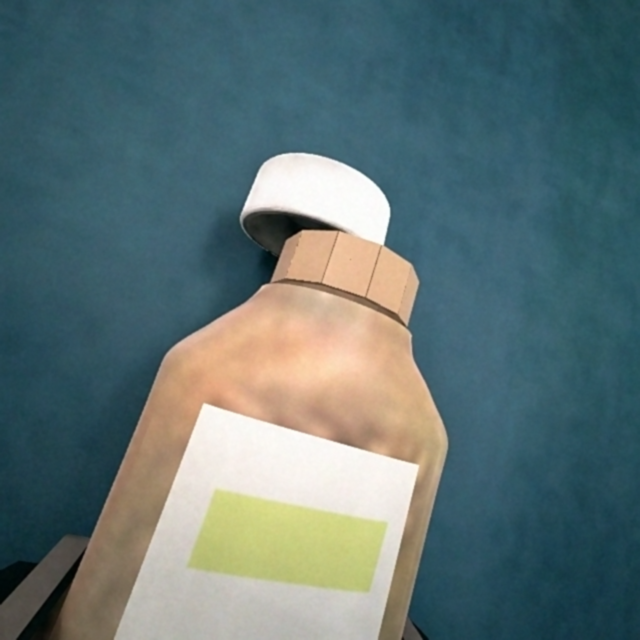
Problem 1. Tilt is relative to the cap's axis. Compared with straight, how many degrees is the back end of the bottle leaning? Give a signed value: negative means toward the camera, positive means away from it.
-3°
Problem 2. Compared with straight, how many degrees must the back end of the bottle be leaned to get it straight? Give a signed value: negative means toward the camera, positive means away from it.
+3°
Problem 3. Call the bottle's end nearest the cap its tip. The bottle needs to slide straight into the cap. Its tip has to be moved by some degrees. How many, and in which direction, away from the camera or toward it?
3 degrees, toward the camera.
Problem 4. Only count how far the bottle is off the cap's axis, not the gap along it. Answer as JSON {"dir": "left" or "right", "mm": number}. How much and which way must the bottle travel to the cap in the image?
{"dir": "left", "mm": 12}
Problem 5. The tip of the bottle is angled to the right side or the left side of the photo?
It is angled to the right side.
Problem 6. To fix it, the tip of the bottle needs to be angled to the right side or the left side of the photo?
It needs to be angled to the left side.
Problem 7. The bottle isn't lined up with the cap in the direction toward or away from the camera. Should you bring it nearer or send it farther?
Farther
